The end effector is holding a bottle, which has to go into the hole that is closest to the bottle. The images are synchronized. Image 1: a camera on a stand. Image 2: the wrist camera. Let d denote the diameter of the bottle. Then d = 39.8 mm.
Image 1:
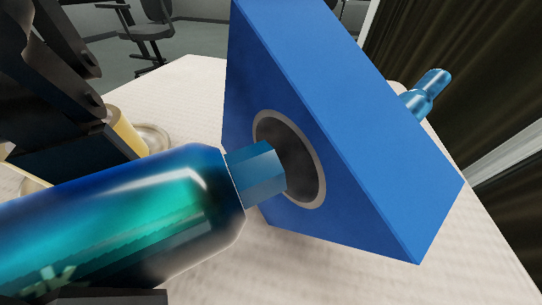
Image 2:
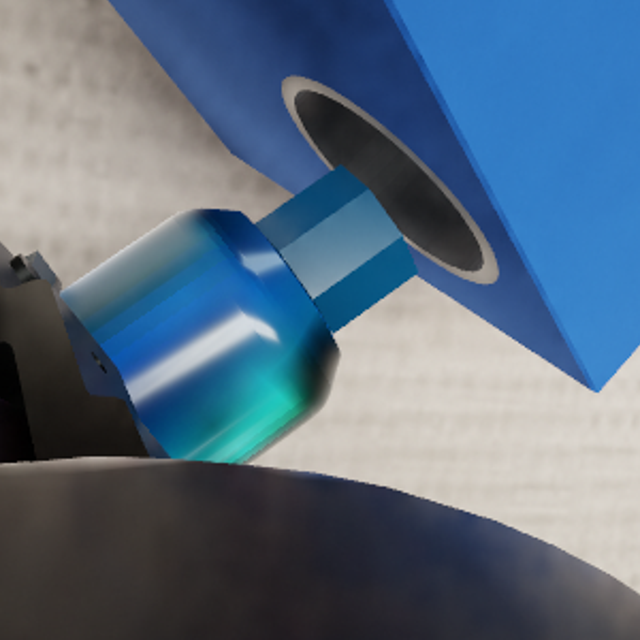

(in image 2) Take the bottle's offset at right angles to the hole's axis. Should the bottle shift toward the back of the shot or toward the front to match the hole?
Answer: Toward the back
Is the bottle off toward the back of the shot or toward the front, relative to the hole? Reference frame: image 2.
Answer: Toward the front
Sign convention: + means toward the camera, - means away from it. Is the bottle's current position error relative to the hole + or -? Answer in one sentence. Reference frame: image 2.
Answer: The error is +.
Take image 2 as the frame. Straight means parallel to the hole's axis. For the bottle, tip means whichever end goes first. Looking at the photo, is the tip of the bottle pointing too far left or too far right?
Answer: It's pointing too far right.
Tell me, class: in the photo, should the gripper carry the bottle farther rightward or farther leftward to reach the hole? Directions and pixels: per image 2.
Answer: It should carry it farther leftward.
